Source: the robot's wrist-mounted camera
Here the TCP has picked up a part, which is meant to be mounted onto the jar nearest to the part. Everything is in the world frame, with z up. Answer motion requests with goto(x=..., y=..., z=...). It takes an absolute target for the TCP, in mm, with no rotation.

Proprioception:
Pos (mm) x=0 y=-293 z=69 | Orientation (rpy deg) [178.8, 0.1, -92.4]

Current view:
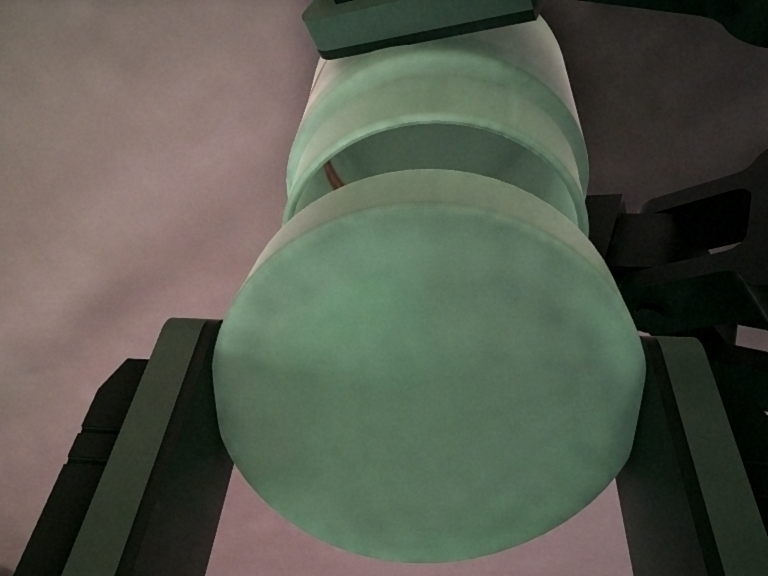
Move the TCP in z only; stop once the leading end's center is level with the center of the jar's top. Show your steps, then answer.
Now at x=0 y=-293 z=69
Move by x=0 y=0 z=-15
x: 0 + 0 = 0
y: -293 + 0 = -293
z: 69 - 15 = 54
Answer: goto(x=0, y=-293, z=54)

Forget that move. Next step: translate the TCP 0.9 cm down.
goto(x=0, y=-293, z=60)
